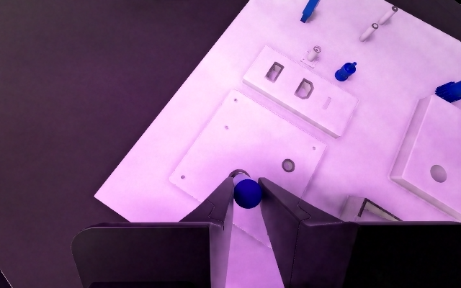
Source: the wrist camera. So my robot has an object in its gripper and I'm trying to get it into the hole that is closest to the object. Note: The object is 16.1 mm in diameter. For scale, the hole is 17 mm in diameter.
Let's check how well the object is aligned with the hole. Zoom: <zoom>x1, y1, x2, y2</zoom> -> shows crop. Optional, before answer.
<zoom>200, 140, 300, 240</zoom>
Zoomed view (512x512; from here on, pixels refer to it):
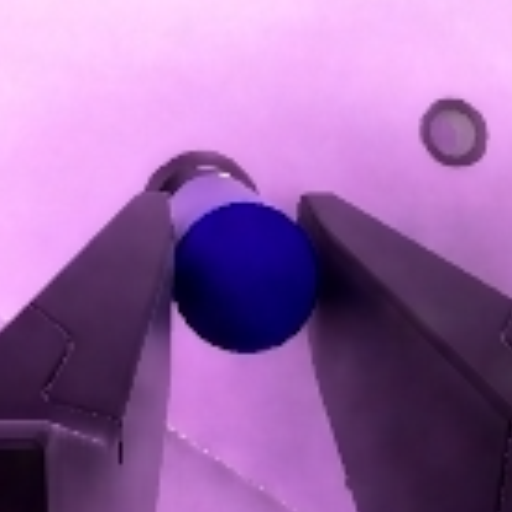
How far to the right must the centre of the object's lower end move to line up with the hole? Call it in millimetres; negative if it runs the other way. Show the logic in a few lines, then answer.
Leading end at [213, 223], hole at [201, 213]
Gap along the axis ≈ 13.1 mm
Pushed straight in, it lands at [204, 223]
Its miss has a component of 3.2 px to the right
Scale that way ≈ 5.63 px/mm
Offset = 3.2 / 5.63 = 0.6 mm
=> -0.6
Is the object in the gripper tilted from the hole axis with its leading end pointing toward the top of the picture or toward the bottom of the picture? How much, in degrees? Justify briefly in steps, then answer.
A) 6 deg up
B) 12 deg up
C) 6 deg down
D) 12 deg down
Leading end at [213, 223]
30 mm back along its center line: [230, 251]
If it were straight, that would be at [243, 226]
The difference has a component of 24.3 px toward the bottom of the picture
At about 7.94 px/mm, that's 24.3 / 7.94 = 3.1 mm
Its rear end leans asin(3.1 / 30) = 6° that way, so its leading end points toward the top of the picture
=> A
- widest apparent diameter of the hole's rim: 99 px
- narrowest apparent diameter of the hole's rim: 94 px
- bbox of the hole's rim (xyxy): [152, 165, 248, 263]
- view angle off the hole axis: 6 deg
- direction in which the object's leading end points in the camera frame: [-0.01, 0.11, 0.99]
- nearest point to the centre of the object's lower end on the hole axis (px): [210, 214]
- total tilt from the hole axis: 7 deg
